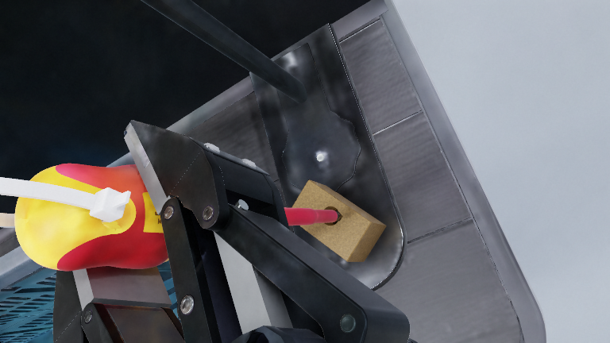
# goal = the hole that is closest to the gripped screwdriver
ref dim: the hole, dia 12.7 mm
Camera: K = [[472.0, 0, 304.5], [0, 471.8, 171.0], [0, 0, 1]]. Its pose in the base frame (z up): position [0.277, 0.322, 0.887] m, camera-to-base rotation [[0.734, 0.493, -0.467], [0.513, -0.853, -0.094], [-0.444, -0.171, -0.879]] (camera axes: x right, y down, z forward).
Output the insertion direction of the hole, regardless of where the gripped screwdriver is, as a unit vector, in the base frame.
[0.00, 0.00, -1.00]
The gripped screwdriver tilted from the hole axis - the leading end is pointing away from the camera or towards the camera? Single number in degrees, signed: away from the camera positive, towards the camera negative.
+1
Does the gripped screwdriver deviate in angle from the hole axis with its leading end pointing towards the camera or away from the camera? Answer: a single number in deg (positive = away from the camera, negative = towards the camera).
+1
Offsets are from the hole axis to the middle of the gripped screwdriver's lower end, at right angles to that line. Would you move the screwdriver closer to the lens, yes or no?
No
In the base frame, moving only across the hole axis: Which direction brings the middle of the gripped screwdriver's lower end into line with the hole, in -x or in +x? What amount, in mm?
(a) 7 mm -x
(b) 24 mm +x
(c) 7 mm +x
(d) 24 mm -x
a
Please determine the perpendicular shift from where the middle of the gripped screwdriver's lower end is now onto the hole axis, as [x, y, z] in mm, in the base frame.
[-7.1, -4.2, 0.0]
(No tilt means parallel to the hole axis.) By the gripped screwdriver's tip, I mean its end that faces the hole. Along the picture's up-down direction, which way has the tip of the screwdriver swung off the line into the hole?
Upward
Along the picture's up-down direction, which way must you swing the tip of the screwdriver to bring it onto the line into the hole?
Downward
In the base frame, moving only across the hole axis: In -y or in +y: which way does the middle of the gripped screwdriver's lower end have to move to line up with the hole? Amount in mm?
4 mm -y
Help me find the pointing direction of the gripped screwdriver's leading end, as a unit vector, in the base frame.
[-0.05, 0.08, -1.00]
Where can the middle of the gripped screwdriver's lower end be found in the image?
(342, 216)
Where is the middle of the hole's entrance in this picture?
(330, 216)
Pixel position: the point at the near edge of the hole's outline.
(339, 218)
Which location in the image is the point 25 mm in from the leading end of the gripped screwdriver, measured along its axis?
(326, 216)
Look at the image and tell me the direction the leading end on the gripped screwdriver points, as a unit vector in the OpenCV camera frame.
[0.44, 0.08, 0.89]
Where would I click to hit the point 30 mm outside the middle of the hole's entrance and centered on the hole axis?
(310, 211)
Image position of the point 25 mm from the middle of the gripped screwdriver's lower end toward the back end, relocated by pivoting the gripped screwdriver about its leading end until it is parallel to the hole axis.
(326, 212)
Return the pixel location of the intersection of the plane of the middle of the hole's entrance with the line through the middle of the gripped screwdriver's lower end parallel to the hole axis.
(342, 216)
